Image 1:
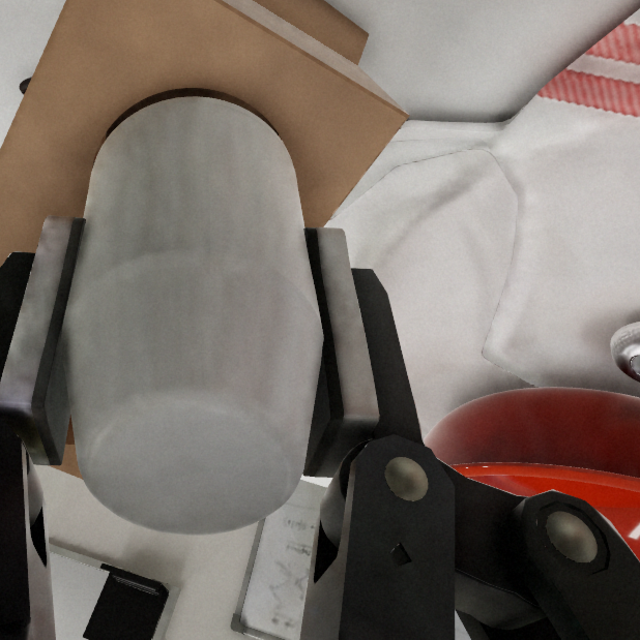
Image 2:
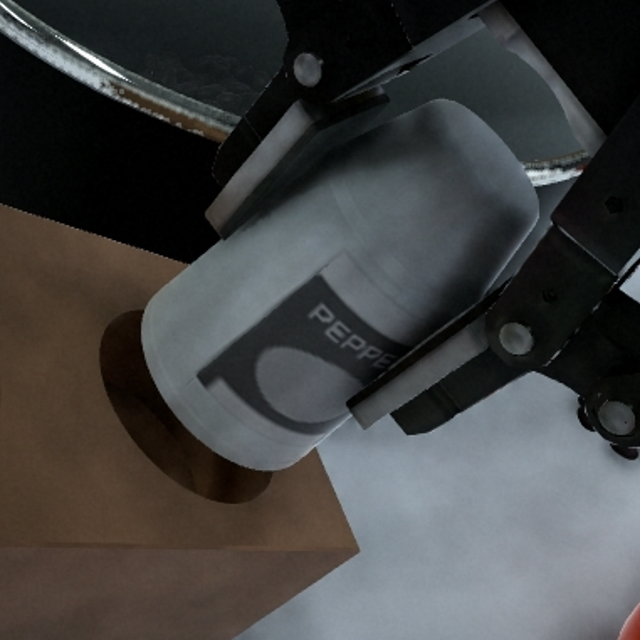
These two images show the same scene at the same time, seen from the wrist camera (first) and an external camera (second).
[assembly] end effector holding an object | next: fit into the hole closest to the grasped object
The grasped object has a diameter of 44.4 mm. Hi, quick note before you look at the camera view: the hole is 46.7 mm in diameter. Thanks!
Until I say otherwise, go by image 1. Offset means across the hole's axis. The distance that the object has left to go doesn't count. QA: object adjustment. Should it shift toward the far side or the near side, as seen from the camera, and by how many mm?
Far side, 2.6 mm
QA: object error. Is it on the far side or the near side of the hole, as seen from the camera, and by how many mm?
Near side, 2.6 mm
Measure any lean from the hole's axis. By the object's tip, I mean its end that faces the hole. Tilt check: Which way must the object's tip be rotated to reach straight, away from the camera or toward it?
The tip must be rotated 5° away from the camera.
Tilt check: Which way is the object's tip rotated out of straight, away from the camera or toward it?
The tip is rotated 5° toward the camera.
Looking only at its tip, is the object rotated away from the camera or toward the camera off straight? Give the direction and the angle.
Toward the camera, 5°
